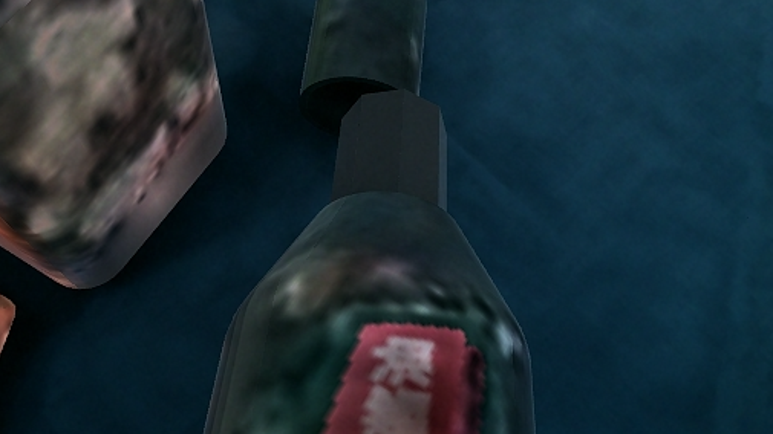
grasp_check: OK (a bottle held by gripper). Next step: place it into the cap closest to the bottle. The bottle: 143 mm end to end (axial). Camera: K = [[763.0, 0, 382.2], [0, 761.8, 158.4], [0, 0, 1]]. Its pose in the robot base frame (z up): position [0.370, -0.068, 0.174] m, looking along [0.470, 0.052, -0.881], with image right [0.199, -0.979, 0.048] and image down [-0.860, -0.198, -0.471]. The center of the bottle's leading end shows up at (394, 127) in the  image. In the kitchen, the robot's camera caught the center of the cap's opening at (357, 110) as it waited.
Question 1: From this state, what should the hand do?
Swing the bottle's tail end 13° farther from the camera, pivoting on its leading end. Move the bottle 8.4 mm left and 10.8 mm farther from the camera. Then push it straight in.

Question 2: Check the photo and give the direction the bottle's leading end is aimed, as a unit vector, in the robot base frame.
[0.97, 0.12, -0.23]

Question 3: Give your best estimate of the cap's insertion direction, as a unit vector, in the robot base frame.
[0.99, 0.11, 0.00]

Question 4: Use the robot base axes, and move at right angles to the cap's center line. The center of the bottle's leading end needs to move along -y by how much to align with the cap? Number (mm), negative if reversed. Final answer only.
-8.6

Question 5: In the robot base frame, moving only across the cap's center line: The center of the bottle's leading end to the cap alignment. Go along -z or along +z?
-z
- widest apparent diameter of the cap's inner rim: 104 px
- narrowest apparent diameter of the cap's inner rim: 54 px
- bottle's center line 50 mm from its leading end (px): (377, 341)
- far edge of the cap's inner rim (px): (355, 136)
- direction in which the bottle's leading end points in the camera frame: [0.07, -0.75, 0.66]
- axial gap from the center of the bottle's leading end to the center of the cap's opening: 9.5 mm
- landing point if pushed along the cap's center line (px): (398, 89)
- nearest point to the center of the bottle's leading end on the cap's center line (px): (353, 147)
